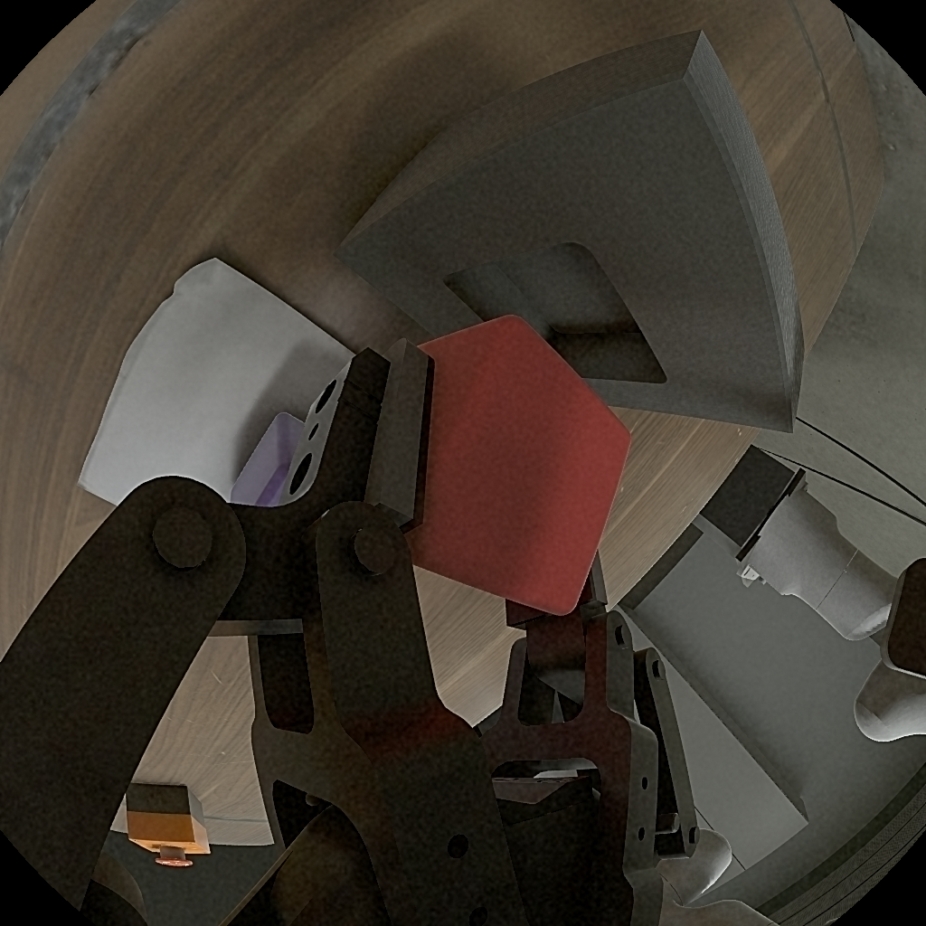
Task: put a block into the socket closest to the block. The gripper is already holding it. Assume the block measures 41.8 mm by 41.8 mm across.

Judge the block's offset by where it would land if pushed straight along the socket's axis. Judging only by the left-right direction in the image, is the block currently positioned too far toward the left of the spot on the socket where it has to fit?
Yes
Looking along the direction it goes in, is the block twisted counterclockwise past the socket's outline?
Yes.
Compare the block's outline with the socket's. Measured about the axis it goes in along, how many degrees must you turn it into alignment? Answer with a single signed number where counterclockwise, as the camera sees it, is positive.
-4.5 degrees
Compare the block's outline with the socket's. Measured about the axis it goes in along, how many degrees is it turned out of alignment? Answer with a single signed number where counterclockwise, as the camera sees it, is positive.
+4.5 degrees
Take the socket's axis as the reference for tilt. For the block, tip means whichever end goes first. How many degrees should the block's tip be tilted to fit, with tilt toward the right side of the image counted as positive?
4.1°
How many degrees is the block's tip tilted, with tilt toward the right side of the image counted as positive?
-4.1°
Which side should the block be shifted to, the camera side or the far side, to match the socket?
The far side, 1.9 mm.
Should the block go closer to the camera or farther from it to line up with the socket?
Farther
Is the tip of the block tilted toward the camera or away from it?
away
